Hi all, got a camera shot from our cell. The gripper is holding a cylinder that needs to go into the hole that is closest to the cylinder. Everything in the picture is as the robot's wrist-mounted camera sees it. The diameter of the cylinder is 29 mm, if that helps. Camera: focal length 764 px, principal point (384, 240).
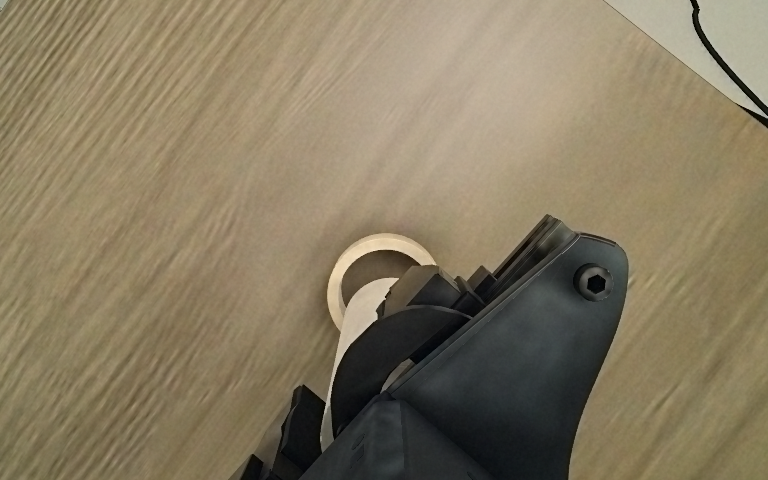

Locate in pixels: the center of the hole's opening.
(385, 296)
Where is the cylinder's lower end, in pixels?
(391, 324)
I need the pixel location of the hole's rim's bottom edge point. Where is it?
(385, 342)
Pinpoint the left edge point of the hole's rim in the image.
(338, 296)
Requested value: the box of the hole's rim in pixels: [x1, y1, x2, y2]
[339, 250, 432, 341]
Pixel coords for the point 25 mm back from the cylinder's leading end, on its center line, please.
(392, 346)
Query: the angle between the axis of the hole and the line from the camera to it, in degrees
12
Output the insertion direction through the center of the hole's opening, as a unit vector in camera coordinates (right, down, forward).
[0.01, -0.13, 0.99]
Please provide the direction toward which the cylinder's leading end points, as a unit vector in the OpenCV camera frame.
[0.00, -0.13, 0.99]
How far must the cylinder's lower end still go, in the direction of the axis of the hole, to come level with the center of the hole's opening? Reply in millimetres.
Unclear when looking along the axis: about 17 to 44 mm. A side view would help.
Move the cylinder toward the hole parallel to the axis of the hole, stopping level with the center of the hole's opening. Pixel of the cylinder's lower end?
(391, 301)
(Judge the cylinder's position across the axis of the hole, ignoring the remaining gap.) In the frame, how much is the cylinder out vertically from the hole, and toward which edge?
2.0 mm, toward the bottom edge
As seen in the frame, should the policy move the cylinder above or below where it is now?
Above
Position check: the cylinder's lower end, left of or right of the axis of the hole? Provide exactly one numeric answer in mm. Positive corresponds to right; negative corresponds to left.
2.0
